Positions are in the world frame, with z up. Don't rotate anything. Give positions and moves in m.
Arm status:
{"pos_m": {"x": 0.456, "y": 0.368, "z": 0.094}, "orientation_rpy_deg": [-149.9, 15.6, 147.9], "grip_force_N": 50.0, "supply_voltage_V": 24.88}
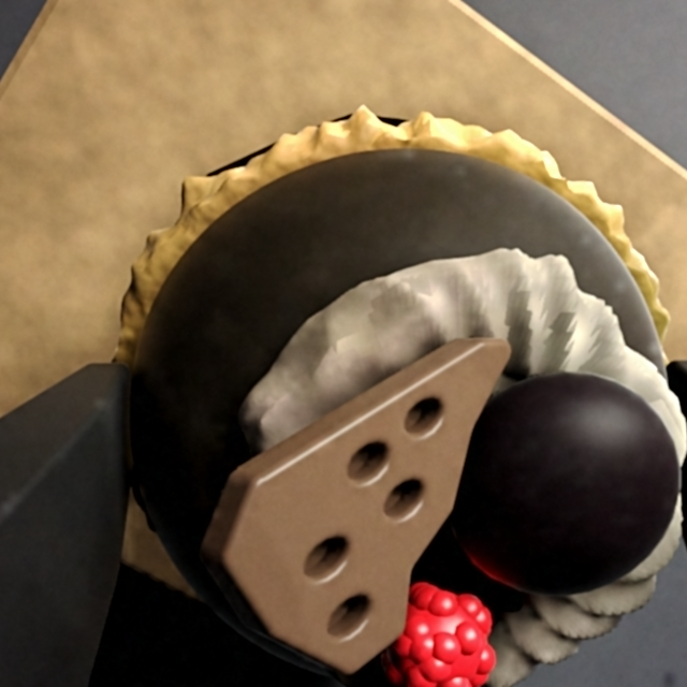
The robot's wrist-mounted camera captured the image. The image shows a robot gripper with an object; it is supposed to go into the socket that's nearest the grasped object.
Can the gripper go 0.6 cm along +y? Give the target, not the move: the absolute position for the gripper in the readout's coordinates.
{"x": 0.456, "y": 0.374, "z": 0.094}
